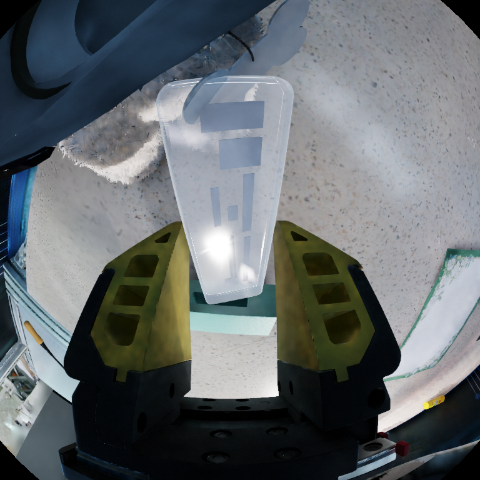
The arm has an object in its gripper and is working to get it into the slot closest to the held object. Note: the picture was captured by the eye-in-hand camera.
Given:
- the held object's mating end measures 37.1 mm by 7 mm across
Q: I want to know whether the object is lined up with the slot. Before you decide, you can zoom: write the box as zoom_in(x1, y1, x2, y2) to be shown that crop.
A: zoom_in(130, 110, 380, 360)
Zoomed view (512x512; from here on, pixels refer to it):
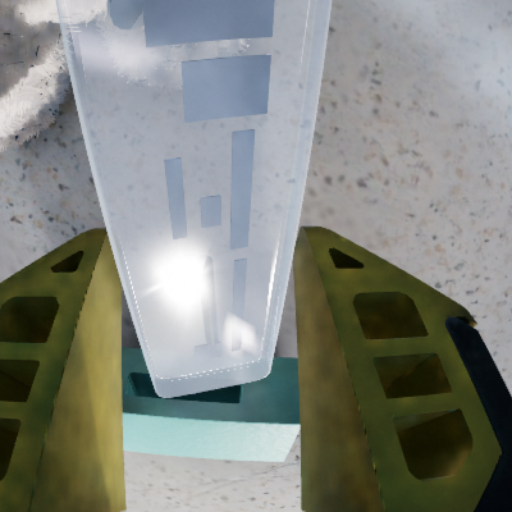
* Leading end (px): (212,381)
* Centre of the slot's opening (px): (183,388)
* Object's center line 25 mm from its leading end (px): (210,343)
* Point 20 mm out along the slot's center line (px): (178,359)
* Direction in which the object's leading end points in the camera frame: [0.00, 0.64, 0.77]
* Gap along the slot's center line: 3 mm
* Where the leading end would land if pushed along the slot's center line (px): (212,385)
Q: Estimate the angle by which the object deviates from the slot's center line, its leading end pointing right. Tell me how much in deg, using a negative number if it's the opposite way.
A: +1
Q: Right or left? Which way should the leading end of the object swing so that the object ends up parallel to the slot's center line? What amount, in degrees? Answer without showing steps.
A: 1° left
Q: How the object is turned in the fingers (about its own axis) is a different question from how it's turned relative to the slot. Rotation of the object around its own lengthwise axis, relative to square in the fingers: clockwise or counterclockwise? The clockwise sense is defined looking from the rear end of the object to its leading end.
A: Counterclockwise
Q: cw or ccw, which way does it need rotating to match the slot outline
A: cw
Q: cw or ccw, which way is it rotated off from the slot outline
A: ccw
